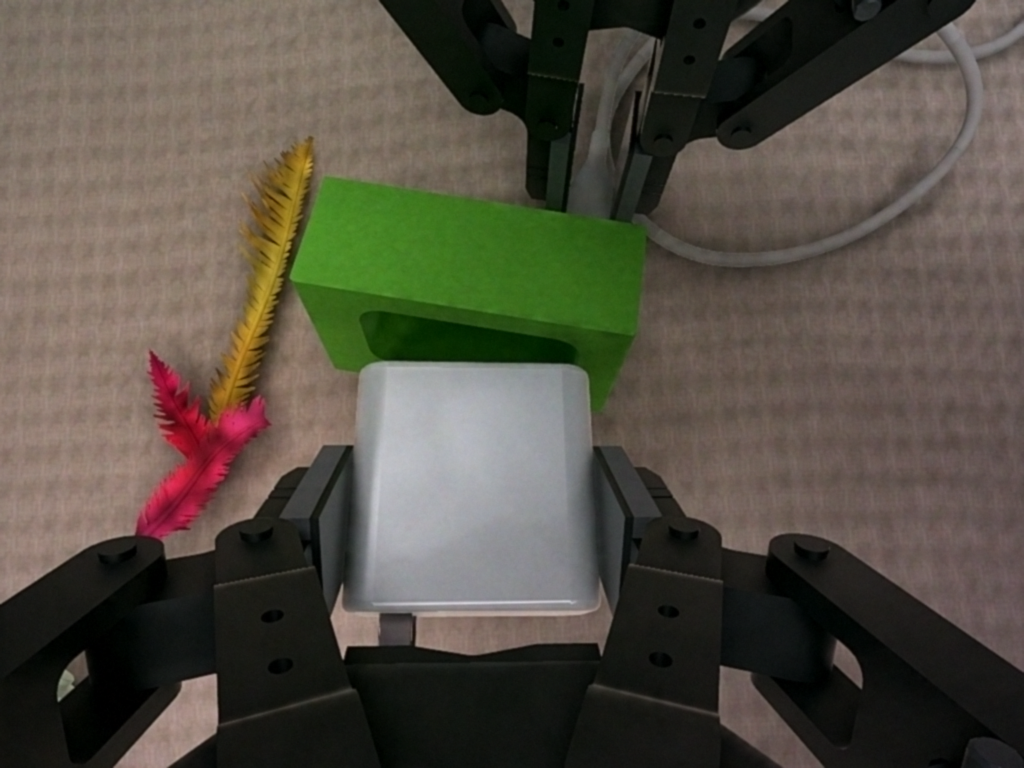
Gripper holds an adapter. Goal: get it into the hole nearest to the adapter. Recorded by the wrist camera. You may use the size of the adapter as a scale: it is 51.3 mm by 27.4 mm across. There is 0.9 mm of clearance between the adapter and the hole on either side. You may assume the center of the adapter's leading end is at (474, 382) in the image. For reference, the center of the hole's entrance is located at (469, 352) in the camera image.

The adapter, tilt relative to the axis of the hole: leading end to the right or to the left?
left

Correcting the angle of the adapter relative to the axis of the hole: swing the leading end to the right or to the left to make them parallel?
right

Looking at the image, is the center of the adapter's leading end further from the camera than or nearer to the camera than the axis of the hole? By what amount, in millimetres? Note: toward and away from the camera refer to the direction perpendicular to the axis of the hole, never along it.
nearer, 5.0 mm

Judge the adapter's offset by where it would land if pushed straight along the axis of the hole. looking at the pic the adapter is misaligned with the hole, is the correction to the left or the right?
to the left

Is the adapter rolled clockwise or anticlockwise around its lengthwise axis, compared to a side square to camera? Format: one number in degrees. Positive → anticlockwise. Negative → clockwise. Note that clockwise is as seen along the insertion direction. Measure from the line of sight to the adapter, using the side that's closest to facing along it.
0

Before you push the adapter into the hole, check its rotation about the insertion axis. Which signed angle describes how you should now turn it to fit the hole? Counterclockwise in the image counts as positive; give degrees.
+2°

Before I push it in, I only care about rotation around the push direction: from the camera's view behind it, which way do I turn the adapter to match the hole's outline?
Counterclockwise

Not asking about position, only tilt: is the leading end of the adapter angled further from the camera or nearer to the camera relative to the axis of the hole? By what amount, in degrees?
nearer, 1°

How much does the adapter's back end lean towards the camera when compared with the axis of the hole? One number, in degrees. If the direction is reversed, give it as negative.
-1
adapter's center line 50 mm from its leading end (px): (472, 605)
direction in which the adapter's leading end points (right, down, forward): [-0.01, -0.93, 0.36]
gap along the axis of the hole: 9.5 mm
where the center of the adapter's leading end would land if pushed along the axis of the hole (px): (482, 346)
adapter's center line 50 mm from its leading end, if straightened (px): (430, 601)
